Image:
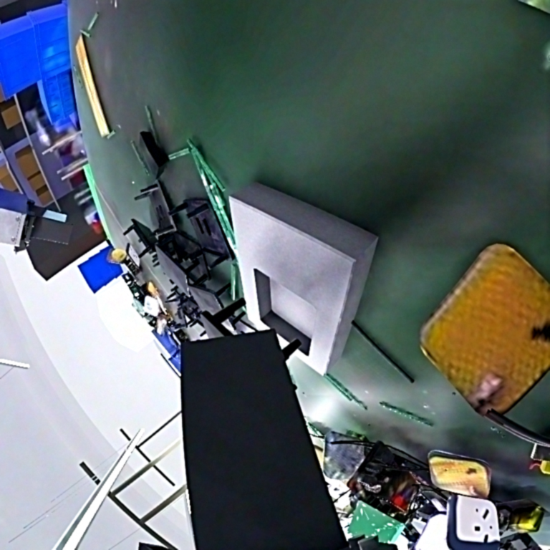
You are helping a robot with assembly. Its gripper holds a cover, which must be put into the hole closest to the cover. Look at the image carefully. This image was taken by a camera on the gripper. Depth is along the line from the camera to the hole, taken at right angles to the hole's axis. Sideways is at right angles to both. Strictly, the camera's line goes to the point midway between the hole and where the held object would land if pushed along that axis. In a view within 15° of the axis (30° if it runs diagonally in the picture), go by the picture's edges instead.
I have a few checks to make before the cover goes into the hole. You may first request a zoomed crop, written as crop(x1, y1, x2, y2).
crop(210, 190, 430, 410)
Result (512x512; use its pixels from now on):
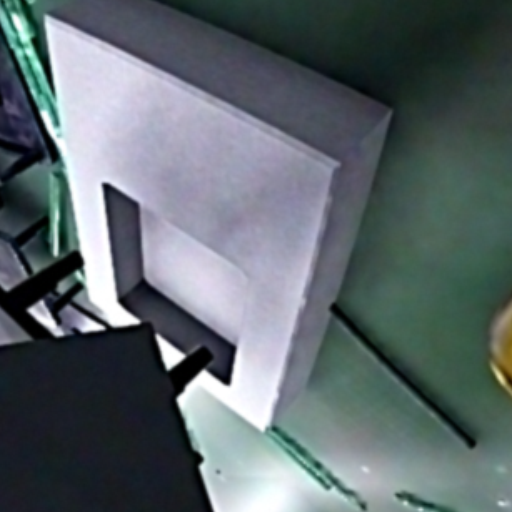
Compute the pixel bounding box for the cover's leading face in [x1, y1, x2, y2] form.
[72, 245, 213, 463]
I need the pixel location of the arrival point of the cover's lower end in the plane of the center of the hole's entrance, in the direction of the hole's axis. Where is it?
[223, 287]
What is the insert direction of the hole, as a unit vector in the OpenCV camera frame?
[0.68, -0.54, 0.50]
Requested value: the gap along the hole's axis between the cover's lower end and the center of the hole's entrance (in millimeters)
22.9 mm
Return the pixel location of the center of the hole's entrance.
[170, 292]
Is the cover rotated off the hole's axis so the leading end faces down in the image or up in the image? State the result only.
down
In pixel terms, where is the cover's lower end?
[143, 364]
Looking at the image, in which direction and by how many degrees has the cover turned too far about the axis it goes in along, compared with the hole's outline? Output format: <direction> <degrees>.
counterclockwise 3
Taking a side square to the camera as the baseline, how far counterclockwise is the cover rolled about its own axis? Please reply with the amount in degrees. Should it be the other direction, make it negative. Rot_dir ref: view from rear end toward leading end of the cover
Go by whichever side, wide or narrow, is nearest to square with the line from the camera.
26
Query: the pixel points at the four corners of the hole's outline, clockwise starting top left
[101, 177], [248, 274], [230, 390], [116, 304]
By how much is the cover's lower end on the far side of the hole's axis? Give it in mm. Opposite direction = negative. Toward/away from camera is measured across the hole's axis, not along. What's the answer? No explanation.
-19.0
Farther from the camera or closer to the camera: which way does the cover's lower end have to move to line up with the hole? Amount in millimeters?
farther, 19.0 mm
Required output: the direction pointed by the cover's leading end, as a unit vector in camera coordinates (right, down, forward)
[0.70, -0.49, 0.51]
